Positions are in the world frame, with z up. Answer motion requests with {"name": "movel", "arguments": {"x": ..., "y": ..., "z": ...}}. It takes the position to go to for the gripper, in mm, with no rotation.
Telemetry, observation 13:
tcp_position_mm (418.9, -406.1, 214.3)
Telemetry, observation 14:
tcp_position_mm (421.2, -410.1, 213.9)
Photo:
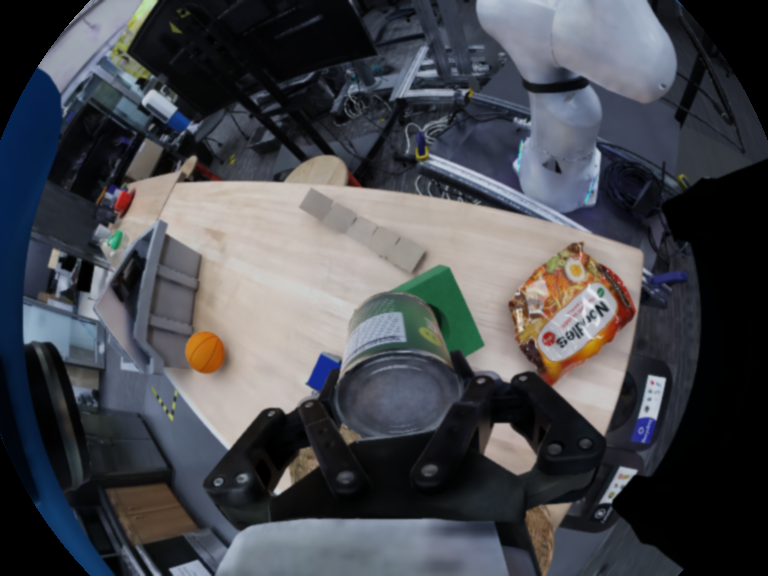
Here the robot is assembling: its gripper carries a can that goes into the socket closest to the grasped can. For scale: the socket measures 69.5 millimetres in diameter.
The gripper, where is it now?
(421.2, -410.1, 213.9)

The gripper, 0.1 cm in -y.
{"name": "movel", "arguments": {"x": 421.2, "y": -411.1, "z": 213.9}}
